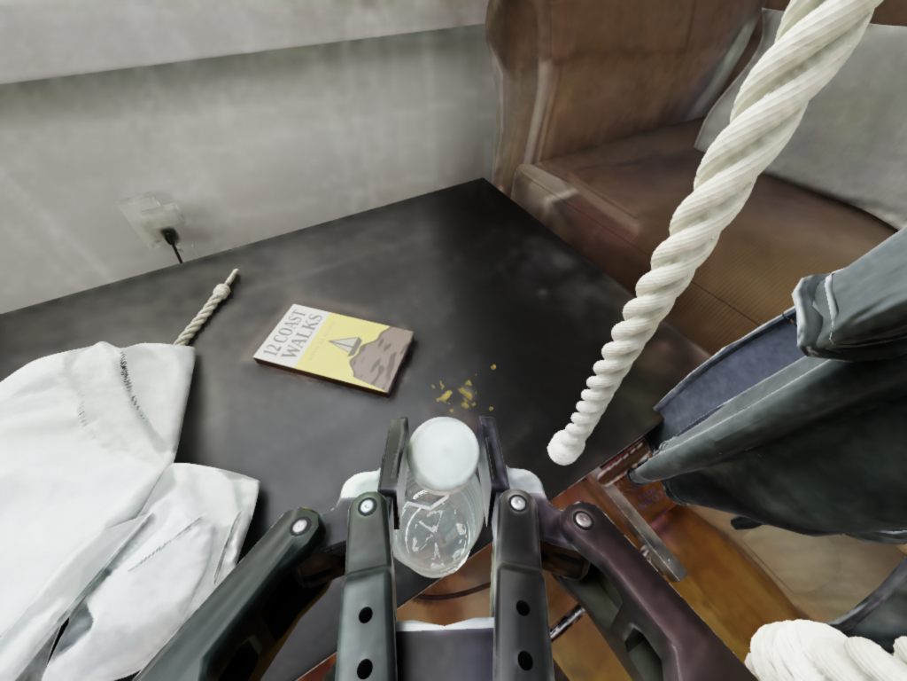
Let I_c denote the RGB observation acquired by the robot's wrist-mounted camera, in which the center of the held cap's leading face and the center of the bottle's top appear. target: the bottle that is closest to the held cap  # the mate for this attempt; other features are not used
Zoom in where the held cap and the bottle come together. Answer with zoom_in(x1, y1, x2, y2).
zoom_in(360, 400, 500, 540)
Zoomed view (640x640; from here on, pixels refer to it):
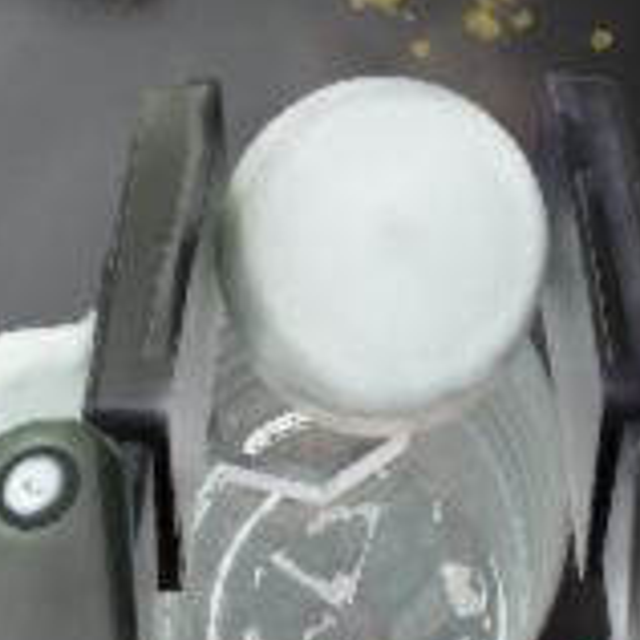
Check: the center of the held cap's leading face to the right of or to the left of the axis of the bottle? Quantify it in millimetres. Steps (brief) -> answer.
Lower end at (383, 265), bottle at (302, 348)
Gap along the axis ≈ 7.1 mm
Pushed straight on, it lands at (383, 289)
Its miss has a component of 85.6 px to the right
Scale that way ≈ 10.39 px/mm
Offset = 85.6 / 10.39 = 8.2 mm
Answer: 8.2 mm right
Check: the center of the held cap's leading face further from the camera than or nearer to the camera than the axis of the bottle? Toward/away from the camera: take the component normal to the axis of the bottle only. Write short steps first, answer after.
Lower end at (383, 265), bottle at (302, 348)
Gap along the axis ≈ 7.1 mm
Pushed straight on, it lands at (383, 289)
Its miss has a component of 49.6 px further from the camera
Scale that way ≈ 10.64 px/mm
Offset = 49.6 / 10.64 = 4.7 mm
Answer: further
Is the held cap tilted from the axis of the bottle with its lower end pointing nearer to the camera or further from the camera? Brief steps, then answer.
Lower end at (383, 265)
10 mm back along its center line: (382, 239)
If it were straight, that would be at (383, 229)
The difference has a component of 9.9 px nearer to the camera
At about 11.24 px/mm, that's 9.9 / 11.24 = 0.9 mm
Its top leans asin(0.9 / 10) = 5° that way, so its lower end points further from the camera
Answer: further
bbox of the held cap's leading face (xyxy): [225, 112, 539, 437]
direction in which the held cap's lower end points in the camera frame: [-0.01, 0.53, 0.85]
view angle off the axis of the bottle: 15°
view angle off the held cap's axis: 13°
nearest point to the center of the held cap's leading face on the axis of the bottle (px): (299, 327)
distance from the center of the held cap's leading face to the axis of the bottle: 9.5 mm
